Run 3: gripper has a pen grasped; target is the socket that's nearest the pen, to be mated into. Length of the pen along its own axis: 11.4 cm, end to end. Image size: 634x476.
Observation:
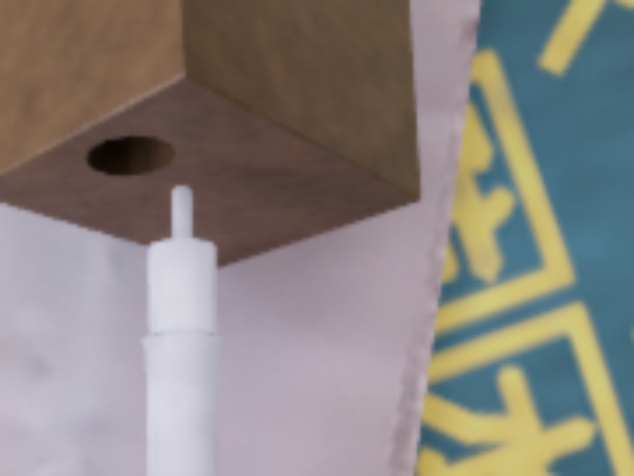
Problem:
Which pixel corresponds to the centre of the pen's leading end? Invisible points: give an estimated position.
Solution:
x=181, y=185
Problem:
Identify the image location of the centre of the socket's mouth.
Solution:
x=130, y=156
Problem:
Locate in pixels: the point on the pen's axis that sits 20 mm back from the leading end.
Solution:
x=182, y=331
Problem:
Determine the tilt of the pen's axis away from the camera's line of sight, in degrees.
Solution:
73.1
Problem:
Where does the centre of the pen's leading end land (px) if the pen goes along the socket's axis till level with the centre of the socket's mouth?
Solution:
x=179, y=158
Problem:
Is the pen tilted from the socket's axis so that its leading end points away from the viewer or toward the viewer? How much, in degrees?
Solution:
4.7° toward
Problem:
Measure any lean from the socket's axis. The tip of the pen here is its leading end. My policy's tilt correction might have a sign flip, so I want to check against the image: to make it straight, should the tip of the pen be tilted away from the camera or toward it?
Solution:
The tip should be tilted away from the camera.
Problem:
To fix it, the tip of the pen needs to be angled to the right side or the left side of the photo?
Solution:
It needs to be angled to the left side.
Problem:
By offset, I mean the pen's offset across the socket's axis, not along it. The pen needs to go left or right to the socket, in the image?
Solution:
Left
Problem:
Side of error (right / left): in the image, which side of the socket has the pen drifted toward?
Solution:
Right
